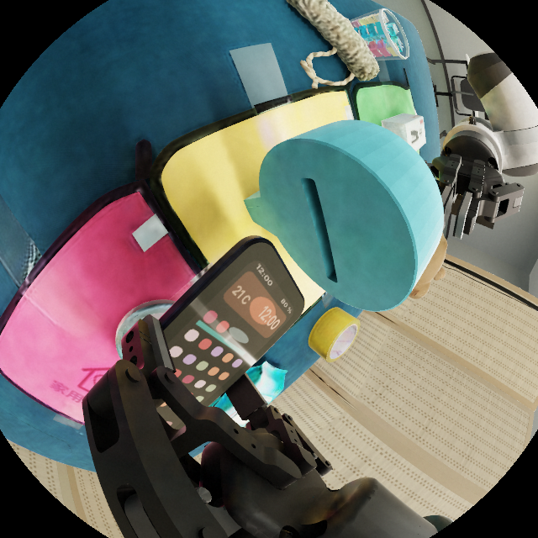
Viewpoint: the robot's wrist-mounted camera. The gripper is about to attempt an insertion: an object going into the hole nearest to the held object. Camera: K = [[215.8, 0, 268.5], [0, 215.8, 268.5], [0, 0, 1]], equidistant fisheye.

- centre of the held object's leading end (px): [288, 272]
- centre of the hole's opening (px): [322, 237]
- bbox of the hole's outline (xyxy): [299, 177, 337, 283]
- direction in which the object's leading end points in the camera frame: [0.69, -0.69, 0.21]
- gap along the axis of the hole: 30.7 mm
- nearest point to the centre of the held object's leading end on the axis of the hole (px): [290, 265]
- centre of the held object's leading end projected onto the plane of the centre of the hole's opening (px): [318, 246]
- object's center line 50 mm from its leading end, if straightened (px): [229, 321]
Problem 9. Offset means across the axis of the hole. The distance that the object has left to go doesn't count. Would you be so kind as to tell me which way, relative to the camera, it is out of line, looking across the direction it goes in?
Away from the camera
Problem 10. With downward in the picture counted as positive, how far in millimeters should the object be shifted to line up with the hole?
-2.8 mm
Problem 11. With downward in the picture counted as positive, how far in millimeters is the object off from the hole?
+2.8 mm
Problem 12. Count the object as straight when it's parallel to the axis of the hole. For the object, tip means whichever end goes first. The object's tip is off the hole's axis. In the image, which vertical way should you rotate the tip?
Down
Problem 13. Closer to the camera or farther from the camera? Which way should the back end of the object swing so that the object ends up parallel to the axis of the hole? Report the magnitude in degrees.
closer, 4°
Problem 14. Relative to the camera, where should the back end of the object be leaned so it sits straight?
Toward the camera
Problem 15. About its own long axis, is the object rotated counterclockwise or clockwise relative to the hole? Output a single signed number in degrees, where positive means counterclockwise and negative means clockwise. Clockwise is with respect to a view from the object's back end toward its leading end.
-1
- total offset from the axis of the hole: 12.1 mm
